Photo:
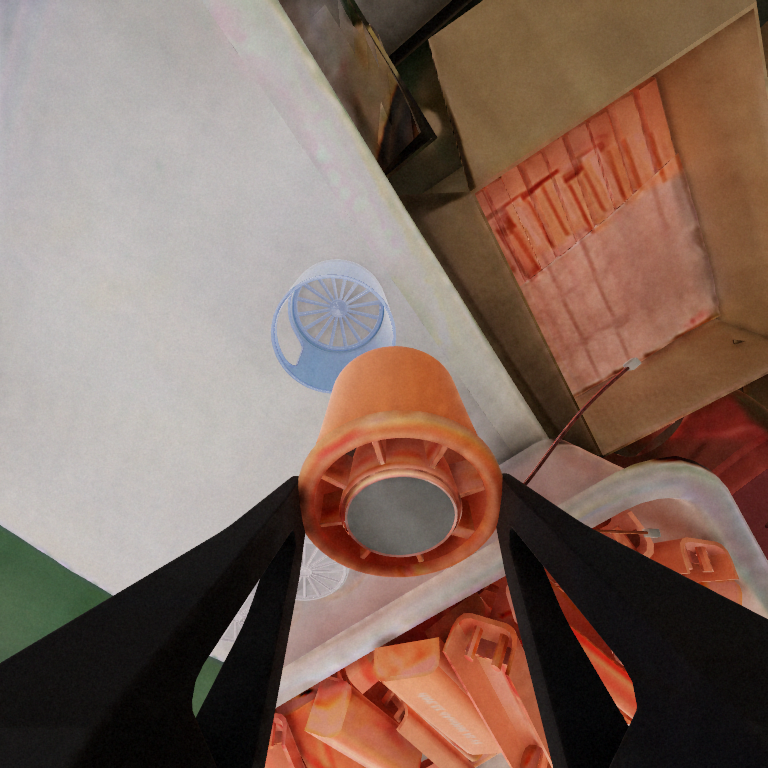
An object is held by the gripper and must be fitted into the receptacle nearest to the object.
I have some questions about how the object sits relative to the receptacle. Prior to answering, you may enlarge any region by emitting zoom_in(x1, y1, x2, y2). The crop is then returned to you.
zoom_in(180, 200, 570, 590)
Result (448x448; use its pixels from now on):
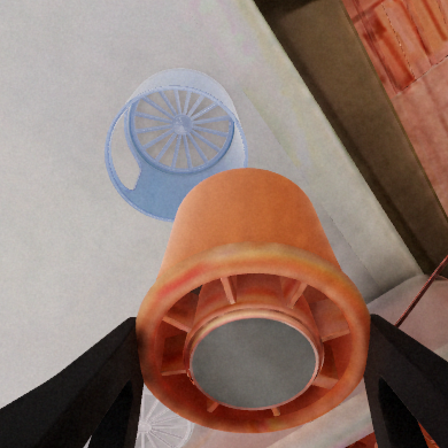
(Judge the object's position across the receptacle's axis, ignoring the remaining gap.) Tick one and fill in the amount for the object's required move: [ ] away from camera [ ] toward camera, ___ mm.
Toward camera, 16.3 mm
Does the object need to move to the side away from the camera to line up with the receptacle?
No
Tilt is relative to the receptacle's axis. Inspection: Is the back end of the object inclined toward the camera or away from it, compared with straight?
The back end is inclined 3° away from the camera.
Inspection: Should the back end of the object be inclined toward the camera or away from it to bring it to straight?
The back end should be inclined 3° toward the camera.
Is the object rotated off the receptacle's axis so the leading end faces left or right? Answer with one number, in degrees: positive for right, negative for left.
3
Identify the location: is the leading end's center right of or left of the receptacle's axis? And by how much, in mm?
Right, 24.0 mm
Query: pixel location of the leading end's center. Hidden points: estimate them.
(246, 233)
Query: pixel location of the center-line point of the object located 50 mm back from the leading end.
(252, 338)
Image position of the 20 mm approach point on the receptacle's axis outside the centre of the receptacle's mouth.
(174, 176)
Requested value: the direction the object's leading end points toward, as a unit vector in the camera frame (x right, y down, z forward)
[-0.01, -0.47, 0.88]
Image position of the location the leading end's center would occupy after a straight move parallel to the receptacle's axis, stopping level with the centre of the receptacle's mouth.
(238, 194)
